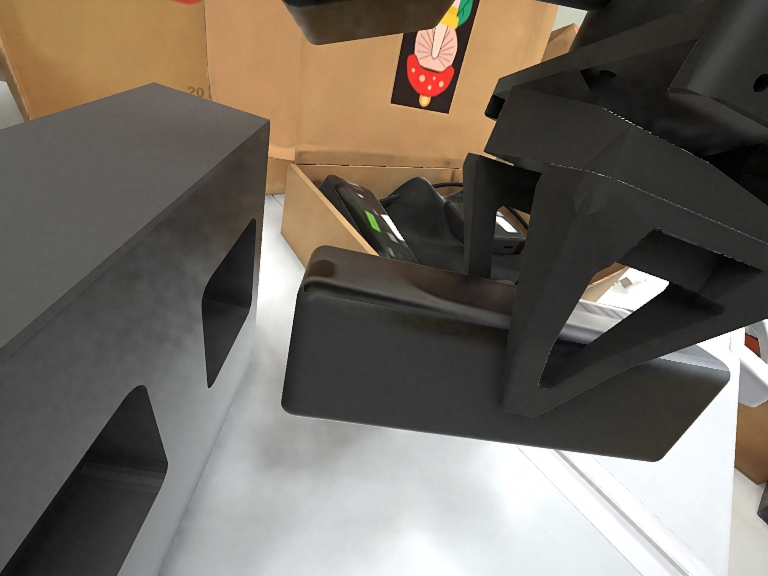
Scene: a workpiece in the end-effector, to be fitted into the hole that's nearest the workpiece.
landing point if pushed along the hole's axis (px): [219, 305]
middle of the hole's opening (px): [232, 302]

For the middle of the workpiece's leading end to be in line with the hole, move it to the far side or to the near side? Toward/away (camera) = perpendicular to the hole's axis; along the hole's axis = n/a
far side

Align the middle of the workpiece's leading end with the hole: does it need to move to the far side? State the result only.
yes

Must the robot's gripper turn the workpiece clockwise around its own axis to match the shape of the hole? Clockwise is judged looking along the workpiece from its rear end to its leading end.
no

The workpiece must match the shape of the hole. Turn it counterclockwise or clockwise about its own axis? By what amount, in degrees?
counterclockwise, 15.3°
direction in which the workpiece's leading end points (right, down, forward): [-0.97, -0.18, -0.17]
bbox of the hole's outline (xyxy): [200, 211, 257, 394]
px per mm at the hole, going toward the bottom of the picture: 2.6

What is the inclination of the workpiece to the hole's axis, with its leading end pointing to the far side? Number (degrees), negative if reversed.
-0.3

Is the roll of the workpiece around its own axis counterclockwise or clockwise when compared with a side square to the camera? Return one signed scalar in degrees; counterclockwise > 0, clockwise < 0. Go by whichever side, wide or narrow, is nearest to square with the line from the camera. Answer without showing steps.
33.1

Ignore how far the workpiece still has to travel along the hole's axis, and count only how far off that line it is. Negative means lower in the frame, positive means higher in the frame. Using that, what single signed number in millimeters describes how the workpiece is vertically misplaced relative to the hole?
-2.1 mm
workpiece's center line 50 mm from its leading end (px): [427, 344]
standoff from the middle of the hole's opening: 27.0 mm
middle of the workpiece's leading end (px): [296, 323]
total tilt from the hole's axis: 4.1°
